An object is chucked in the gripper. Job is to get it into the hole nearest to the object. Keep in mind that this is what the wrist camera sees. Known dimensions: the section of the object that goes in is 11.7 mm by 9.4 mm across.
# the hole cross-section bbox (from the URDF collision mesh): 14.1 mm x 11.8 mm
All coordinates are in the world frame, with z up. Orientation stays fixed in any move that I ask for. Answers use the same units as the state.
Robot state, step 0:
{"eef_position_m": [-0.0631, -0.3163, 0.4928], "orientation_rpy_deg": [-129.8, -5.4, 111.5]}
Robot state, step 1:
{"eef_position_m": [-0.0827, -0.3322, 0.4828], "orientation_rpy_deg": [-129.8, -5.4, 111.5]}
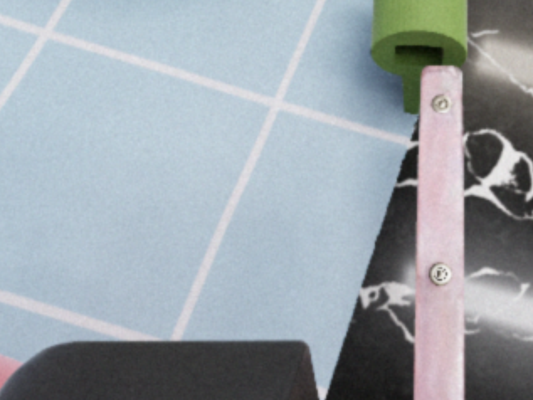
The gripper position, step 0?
[-0.0631, -0.3163, 0.4928]
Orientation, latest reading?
[-129.8, -5.4, 111.5]
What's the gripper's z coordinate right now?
0.4828
